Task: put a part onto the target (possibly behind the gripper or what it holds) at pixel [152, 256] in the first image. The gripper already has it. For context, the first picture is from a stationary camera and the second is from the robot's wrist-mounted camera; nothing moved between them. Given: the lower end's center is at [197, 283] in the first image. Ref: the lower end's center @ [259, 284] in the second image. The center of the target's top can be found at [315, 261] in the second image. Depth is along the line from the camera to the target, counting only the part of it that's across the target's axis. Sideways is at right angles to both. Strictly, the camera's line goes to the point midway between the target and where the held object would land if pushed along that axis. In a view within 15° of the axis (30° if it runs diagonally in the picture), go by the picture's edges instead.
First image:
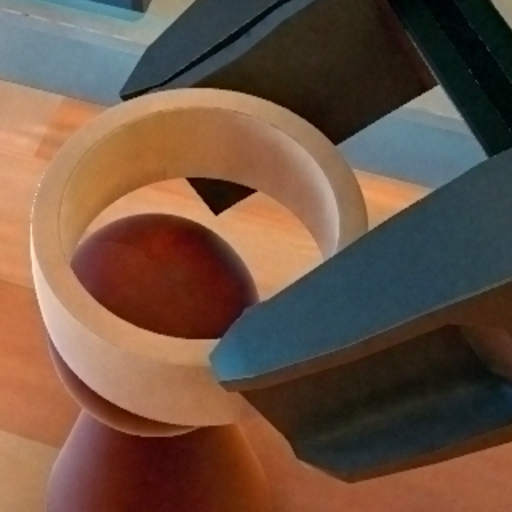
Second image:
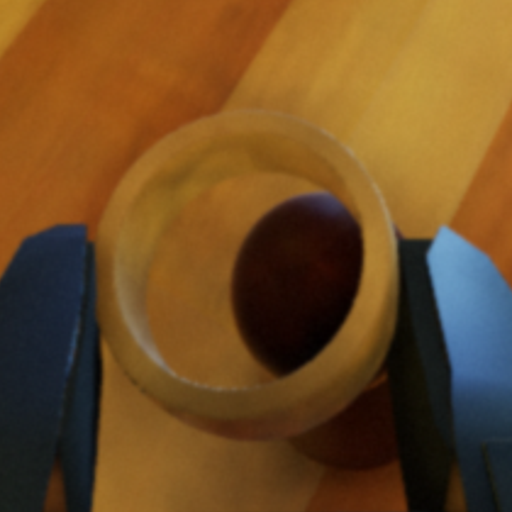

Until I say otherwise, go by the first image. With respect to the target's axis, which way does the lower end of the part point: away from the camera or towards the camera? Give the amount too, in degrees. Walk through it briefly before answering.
Lower end at [197, 283]
10 mm back along its center line: [197, 241]
If it were straight, that would be at [198, 237]
The difference has a component of 3.3 px towards the camera
At about 6.51 px/mm, that's 3.3 / 6.51 = 0.5 mm
Its rear end leans asin(0.5 / 10) = 3° that way, so its lower end points away from the camera
=> Away, 3 degrees
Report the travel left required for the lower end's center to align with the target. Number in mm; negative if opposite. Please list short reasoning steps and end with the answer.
Lower end at [197, 283], target at [152, 256]
Gap along the axis ≈ 3.6 mm
Pushed straight on, it lands at [196, 299]
Its miss has a component of 43.9 px right
Scale that way ≈ 7.55 px/mm
Offset = 43.9 / 7.55 = 5.8 mm
=> 5.8
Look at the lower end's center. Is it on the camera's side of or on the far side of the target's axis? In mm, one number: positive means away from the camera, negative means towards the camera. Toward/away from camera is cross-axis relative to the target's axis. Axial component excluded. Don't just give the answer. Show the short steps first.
The first image: lower end at [197, 283], target at [152, 256]
The second image: lower end at [259, 284], target at [315, 261]
Let g be the gap along the axis, d the offset away from the first image's camera, and s the offset to the right in the first image
s ≈ 5.8 mm
In the first image it looks -3.5 mm out along the axis: 0.58 g + 0.81 d - 0.02 s = -3.5
In the second image it looks -0.5 mm out along the axis: 0.3 g - 0.48 d - 0.82 s = -0.5
Solving: g = 3.5 mm, d = -6.7 mm
=> -6.7
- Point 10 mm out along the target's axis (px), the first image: [152, 211]
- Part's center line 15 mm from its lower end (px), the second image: [237, 252]
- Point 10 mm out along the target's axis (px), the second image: [307, 239]
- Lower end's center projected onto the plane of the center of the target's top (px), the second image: [262, 291]
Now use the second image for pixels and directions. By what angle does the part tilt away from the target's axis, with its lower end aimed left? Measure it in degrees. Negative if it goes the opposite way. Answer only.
-2
